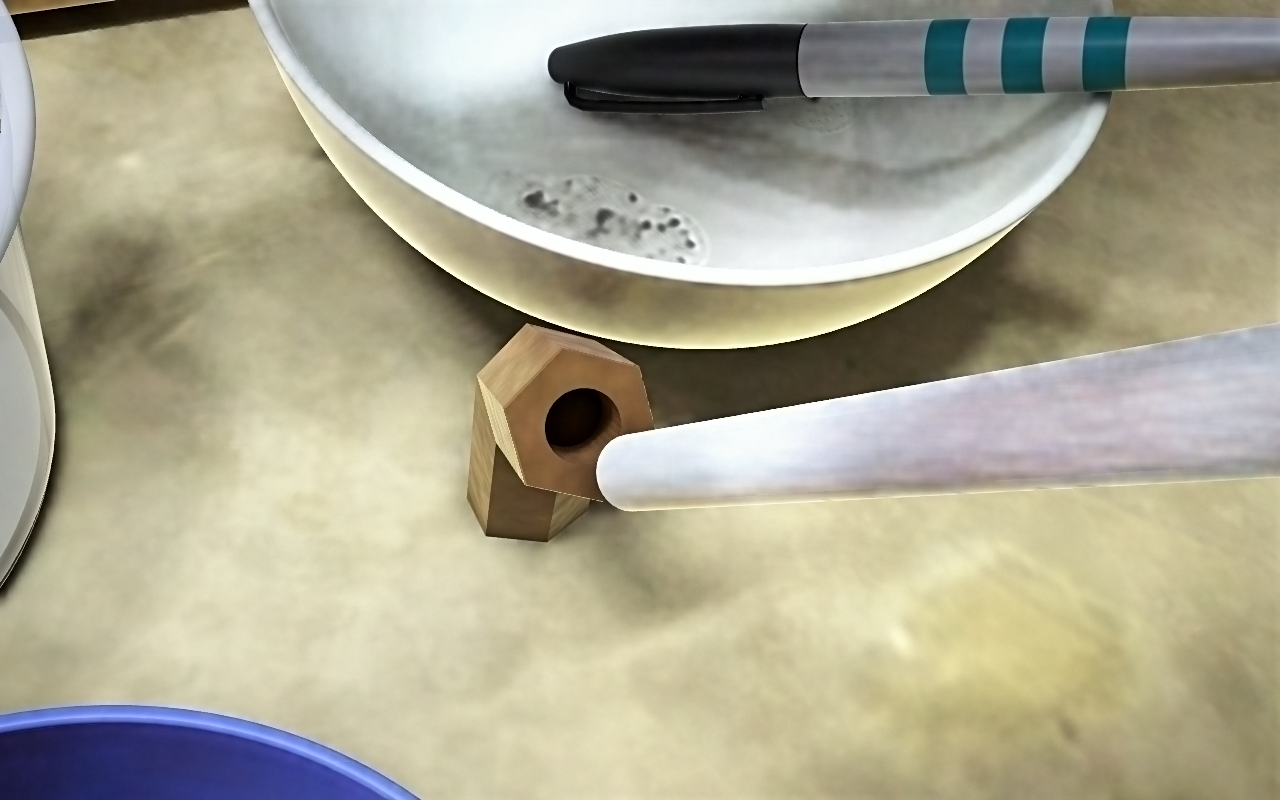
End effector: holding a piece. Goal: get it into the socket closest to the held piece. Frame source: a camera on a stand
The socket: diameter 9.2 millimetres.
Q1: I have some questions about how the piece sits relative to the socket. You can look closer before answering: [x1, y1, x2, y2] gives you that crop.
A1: [470, 380, 760, 670]
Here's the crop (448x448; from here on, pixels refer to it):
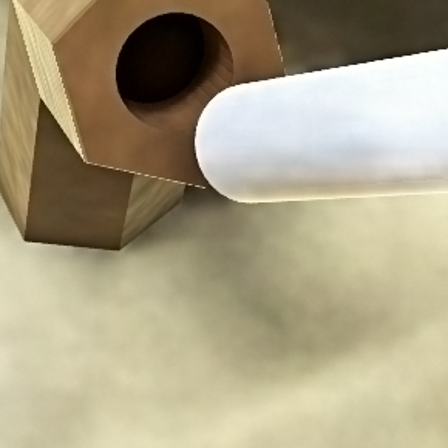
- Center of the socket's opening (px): (175, 71)
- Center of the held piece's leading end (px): (245, 143)
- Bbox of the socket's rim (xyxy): [115, 12, 233, 130]
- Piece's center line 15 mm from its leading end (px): (348, 132)
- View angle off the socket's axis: 16°
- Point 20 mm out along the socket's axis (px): (233, 126)
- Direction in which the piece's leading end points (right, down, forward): [-0.45, 0.10, 0.89]
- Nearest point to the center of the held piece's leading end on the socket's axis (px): (213, 107)
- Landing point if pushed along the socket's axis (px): (205, 105)
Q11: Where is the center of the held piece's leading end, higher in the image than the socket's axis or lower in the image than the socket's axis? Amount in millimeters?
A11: 3 mm lower
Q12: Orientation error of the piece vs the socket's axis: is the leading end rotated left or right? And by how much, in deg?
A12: 13° left
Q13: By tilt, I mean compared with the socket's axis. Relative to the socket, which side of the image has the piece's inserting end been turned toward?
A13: Left
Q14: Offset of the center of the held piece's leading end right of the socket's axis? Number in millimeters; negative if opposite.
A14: +2
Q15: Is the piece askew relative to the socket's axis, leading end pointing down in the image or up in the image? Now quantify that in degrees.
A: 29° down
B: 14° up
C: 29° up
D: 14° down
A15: D
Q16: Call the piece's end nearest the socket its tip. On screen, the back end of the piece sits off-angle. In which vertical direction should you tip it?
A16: Down
